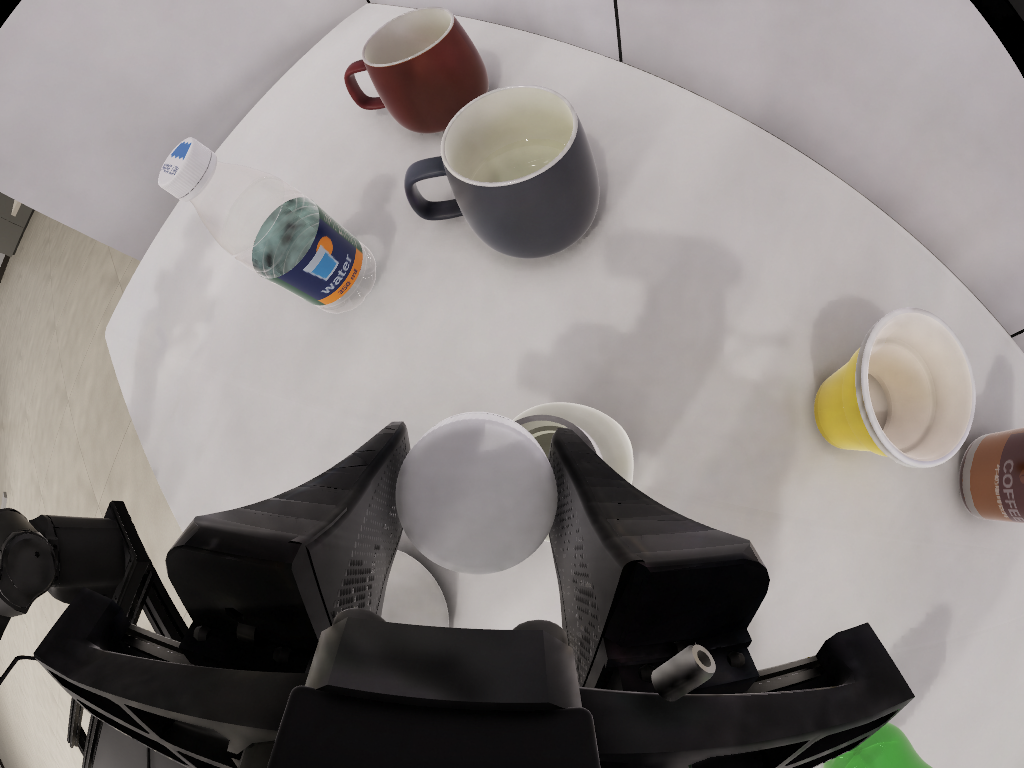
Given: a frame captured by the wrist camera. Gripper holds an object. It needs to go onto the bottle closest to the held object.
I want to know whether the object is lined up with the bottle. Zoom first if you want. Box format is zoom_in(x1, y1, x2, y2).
zoom_in(320, 310, 660, 650)
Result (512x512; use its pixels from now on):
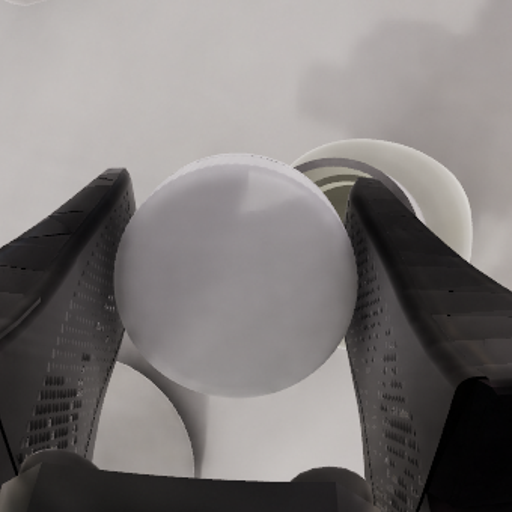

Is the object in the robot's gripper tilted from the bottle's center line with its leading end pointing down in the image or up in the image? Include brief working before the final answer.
Leading end at (238, 261)
10 mm back along its center line: (236, 276)
If it were straight, that would be at (218, 263)
The difference has a component of 12.5 px down in the image
At about 6.08 px/mm, that's 12.5 / 6.08 = 2.1 mm
Its tail end leans asin(2.1 / 10) = 12° that way, so its leading end points up in the image
Answer: Up

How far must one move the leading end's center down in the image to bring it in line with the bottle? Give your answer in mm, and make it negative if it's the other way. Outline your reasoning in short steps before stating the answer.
Leading end at (238, 261), bottle at (331, 246)
Gap along the axis ≈ 8.7 mm
Pushed straight on, it lands at (252, 260)
Its miss has a component of 14.3 px down in the image
Scale that way ≈ 5.32 px/mm
Offset = 14.3 / 5.32 = 2.7 mm
Answer: -2.7

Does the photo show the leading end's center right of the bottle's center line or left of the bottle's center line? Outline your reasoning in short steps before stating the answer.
Leading end at (238, 261), bottle at (331, 246)
Gap along the axis ≈ 8.7 mm
Pushed straight on, it lands at (252, 260)
Its miss has a component of 79.3 px left
Scale that way ≈ 5.2 px/mm
Offset = 79.3 / 5.2 = 15.2 mm
Answer: Left

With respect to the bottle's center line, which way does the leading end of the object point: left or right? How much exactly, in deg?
Left, 17°

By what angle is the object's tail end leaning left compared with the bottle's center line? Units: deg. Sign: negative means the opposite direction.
-17

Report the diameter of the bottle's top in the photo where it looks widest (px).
179 px

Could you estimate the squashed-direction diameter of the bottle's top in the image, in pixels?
175 px

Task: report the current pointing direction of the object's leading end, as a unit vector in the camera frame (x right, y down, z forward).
[-0.05, -0.01, 1.00]

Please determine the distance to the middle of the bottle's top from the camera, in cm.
12.5 cm

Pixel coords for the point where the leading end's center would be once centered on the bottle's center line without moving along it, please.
(322, 247)
